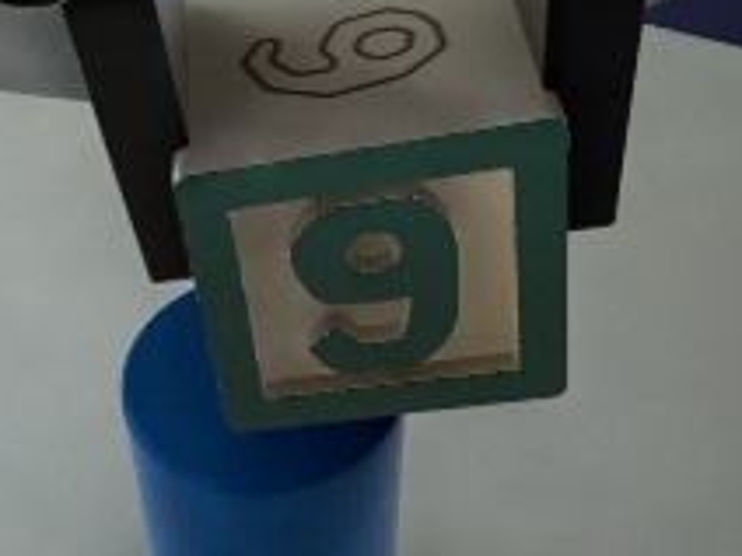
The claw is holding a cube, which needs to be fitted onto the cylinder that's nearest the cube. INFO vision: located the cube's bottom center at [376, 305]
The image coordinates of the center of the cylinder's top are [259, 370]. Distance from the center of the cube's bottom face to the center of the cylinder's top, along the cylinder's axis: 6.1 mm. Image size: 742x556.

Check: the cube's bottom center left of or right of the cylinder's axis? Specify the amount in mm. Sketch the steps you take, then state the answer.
Bottom at [376, 305], cylinder at [259, 370]
Gap along the axis ≈ 6.1 mm
Pushed straight on, it lands at [374, 344]
Its miss has a component of 115.9 px right
Scale that way ≈ 10.15 px/mm
Offset = 115.9 / 10.15 = 11.4 mm
Answer: right, 11.4 mm

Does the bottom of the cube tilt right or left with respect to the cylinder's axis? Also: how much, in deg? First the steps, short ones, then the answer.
Bottom at [376, 305]
30 mm back along its center line: [347, 44]
If it were straight, that would be at [384, 65]
The difference has a component of 35.4 px left
At about 12.51 px/mm, that's 35.4 / 12.51 = 2.8 mm
Its back end leans asin(2.8 / 30) = 5° that way, so its bottom points right
Answer: right, 5 deg

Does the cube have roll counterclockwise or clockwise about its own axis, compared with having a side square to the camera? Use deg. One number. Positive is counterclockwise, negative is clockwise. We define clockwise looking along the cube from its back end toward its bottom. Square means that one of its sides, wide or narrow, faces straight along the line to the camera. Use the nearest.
+1

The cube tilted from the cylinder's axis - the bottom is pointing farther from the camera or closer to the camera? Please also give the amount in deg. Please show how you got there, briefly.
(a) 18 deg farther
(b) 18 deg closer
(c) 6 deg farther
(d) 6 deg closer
If it were straight, the cube would be seen about 41° from end-on
It's seen about 47° from end-on
Its back end leans 47 - 41 = 6° farther from the camera, so its bottom points closer to the camera
Answer: d

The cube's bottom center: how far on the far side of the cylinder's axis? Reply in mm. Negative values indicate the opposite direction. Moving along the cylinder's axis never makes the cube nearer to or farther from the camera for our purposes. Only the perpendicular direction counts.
+3.2

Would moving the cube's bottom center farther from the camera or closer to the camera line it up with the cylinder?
closer
